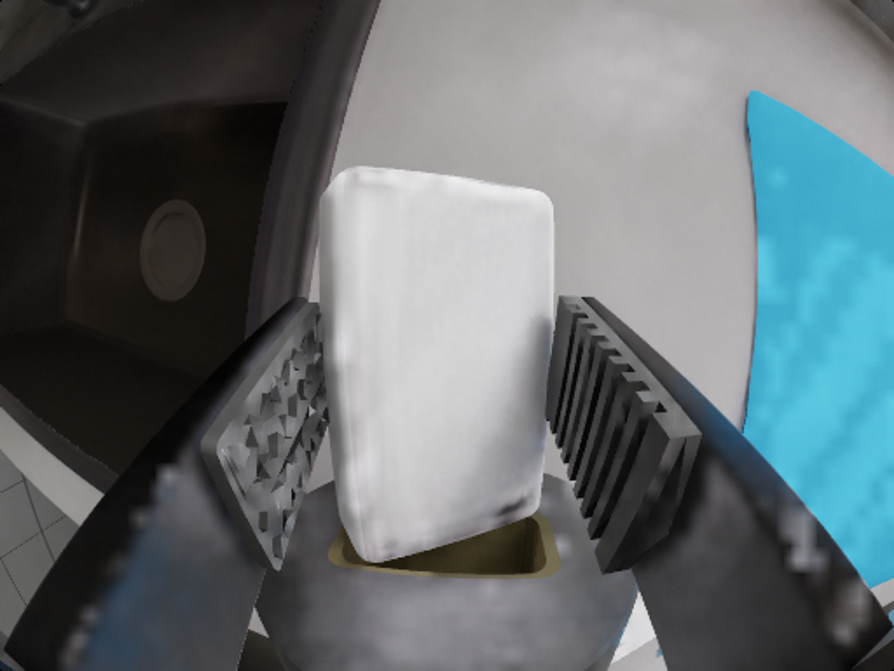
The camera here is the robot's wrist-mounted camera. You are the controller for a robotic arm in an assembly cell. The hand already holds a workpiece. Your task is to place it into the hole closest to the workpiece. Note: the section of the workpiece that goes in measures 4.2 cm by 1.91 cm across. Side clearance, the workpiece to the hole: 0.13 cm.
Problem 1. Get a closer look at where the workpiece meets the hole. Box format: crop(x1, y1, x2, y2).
crop(190, 110, 740, 660)
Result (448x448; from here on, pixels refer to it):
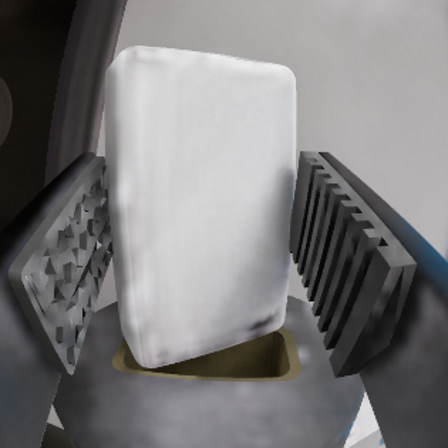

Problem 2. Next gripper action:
Twist the workpiece 32.6° clockwise, as seen from its back end. Then guide it straight in.

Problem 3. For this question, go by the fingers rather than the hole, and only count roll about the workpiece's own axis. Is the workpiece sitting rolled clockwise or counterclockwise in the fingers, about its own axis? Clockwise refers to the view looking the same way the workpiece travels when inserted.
Counterclockwise

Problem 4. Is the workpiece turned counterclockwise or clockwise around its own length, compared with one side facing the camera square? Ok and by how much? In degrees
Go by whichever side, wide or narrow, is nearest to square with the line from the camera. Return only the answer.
Counterclockwise, 26.5°
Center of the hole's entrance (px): (206, 350)
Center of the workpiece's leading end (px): (206, 337)
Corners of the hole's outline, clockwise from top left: (140, 324), (282, 329), (292, 376), (118, 367)
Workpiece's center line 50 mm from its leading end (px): (205, 145)
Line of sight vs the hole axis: 50.9°
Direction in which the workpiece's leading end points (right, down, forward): [0.00, 0.99, 0.15]
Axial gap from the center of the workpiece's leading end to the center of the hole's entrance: 5 mm
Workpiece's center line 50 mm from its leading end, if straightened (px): (201, 145)
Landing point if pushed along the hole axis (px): (206, 352)
